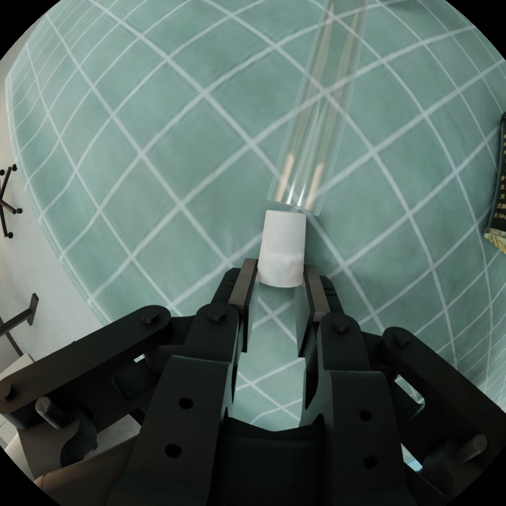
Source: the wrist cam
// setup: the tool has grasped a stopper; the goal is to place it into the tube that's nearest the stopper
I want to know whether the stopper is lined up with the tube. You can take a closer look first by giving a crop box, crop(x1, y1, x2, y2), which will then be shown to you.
crop(200, 190, 350, 340)
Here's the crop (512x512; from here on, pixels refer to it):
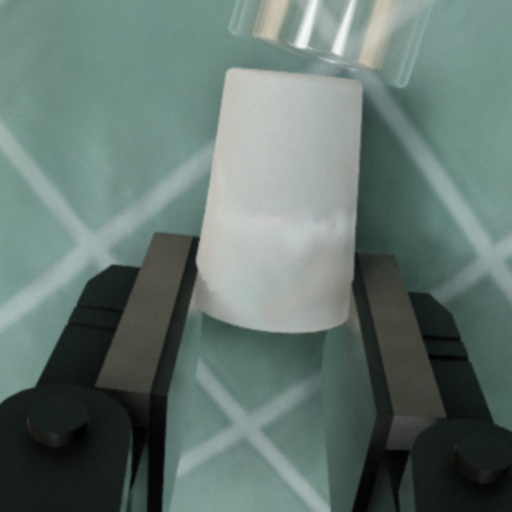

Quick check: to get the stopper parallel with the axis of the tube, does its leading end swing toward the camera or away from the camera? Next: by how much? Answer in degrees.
3° toward

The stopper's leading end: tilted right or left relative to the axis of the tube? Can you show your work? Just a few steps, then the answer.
Leading end at x=295, y=73
20 mm back along its center line: x=277, y=241
If it were straight, that would be at x=245, y=232
The difference has a component of 33.9 px right
At about 8.3 px/mm, that's 33.9 / 8.3 = 4.1 mm
Its back end leans asin(4.1 / 20) = 12° that way, so its leading end points left
Answer: left

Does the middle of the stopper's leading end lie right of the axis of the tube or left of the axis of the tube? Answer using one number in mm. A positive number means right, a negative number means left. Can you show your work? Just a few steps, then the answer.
Leading end at x=295, y=73, tube at x=317, y=57
Gap along the axis ≈ 2.8 mm
Pushed straight in, it lands at x=302, y=50
Its miss has a component of 16.5 px left
Scale that way ≈ 9.06 px/mm
Offset = 16.5 / 9.06 = 1.8 mm
Answer: -1.8

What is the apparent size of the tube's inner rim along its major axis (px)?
170

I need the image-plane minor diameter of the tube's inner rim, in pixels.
7

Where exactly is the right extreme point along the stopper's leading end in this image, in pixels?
x=363, y=81

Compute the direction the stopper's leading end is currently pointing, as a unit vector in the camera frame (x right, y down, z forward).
[0.08, -0.97, -0.21]
